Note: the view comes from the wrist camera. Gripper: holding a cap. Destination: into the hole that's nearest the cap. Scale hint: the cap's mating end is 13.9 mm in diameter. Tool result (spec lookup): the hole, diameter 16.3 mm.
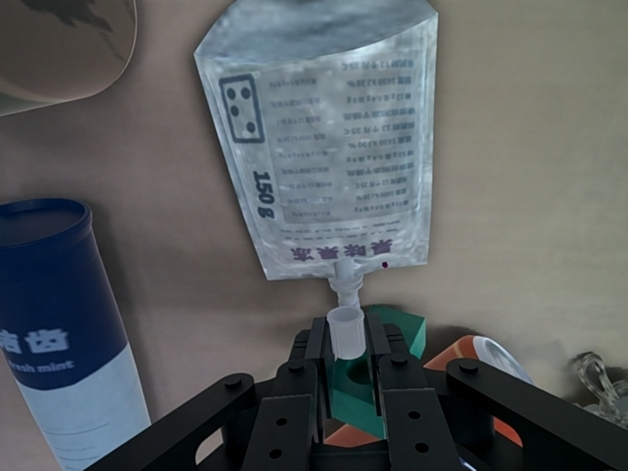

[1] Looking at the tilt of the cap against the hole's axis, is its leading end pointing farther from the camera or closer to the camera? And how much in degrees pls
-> closer, 13°
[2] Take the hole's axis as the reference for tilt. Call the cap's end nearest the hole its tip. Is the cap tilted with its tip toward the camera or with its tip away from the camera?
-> It's tilted 13° with its tip toward the camera.
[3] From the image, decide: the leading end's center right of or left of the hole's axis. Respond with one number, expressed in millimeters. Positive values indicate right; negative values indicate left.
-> -5.5
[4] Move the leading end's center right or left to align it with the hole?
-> right
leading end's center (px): (349, 351)
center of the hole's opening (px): (364, 368)
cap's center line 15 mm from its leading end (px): (345, 318)
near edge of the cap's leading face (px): (350, 361)
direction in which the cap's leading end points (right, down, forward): [0.12, 0.96, 0.25]
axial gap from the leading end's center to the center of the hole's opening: 11.0 mm
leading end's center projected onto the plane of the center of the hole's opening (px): (351, 369)
